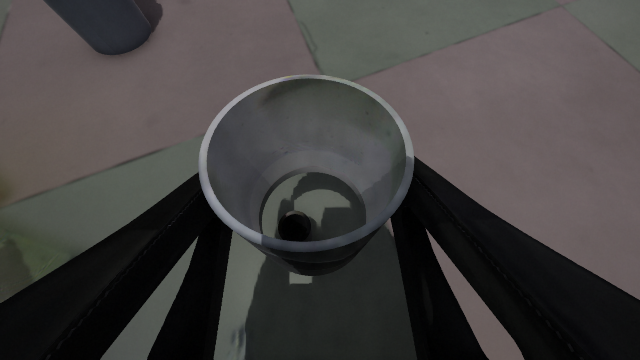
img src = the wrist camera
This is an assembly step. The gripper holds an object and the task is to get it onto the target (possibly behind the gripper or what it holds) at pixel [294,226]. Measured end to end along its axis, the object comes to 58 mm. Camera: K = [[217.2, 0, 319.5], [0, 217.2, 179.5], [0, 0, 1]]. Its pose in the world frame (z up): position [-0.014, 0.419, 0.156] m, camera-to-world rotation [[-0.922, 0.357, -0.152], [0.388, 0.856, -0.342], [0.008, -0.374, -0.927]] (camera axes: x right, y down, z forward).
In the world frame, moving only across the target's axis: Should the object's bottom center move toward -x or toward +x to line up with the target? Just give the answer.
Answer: +x
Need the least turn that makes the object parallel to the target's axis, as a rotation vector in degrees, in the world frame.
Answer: [-6, 2, 0]
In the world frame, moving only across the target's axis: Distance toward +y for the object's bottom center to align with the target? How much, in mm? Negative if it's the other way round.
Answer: -2
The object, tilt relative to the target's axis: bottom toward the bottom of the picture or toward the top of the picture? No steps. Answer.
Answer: Down
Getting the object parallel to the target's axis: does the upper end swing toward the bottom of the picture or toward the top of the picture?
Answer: Down
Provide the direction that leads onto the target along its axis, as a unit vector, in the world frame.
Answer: [0.00, 0.00, -1.00]
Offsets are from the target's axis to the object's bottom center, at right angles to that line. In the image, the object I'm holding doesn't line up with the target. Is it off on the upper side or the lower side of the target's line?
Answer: upper
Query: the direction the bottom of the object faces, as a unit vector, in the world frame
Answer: [0.04, 0.10, -0.99]
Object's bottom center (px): [313, 216]
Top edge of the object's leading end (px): [313, 169]
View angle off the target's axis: 11.6 degrees
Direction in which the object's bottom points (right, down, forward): [0.00, 0.47, 0.88]
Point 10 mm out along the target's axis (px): [292, 223]
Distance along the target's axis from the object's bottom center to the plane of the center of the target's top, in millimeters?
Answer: Unclear from nearly end-on: roughly 9 to 22 mm. A side view would settle it.
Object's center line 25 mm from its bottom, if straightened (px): [311, 202]
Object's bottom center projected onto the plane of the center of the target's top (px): [313, 221]
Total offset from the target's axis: 11 mm
